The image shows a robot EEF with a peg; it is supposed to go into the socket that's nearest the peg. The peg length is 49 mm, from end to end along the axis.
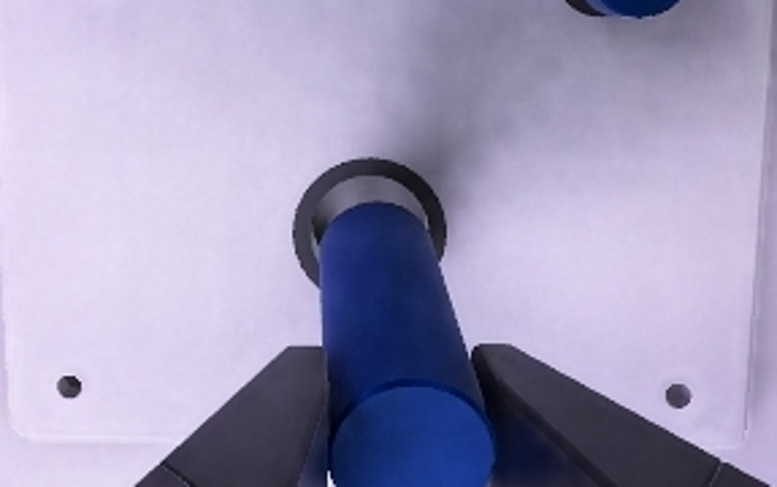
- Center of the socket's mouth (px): (369, 233)
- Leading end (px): (375, 253)
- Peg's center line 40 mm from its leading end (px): (402, 405)
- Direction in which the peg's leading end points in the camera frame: [0.01, -0.30, 0.95]
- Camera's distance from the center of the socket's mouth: 14.4 cm
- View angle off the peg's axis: 23.2°
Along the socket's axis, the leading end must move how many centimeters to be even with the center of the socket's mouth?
Hard to tell when looking along the axis: probably 0.1 to 1.7 cm. A side view would help.
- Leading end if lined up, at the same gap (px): (369, 239)
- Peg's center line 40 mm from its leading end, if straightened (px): (386, 353)
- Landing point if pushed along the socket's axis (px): (374, 247)
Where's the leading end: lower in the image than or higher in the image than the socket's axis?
Lower
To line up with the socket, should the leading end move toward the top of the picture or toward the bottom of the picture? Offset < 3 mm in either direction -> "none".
none
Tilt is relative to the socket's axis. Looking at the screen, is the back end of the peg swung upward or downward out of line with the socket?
downward
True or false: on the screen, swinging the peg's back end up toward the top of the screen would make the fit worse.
False
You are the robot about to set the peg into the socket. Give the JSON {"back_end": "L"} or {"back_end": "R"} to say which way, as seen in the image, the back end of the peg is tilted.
{"back_end": "R"}
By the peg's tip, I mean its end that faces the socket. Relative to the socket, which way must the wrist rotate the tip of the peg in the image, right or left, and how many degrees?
Right, 2.5 degrees
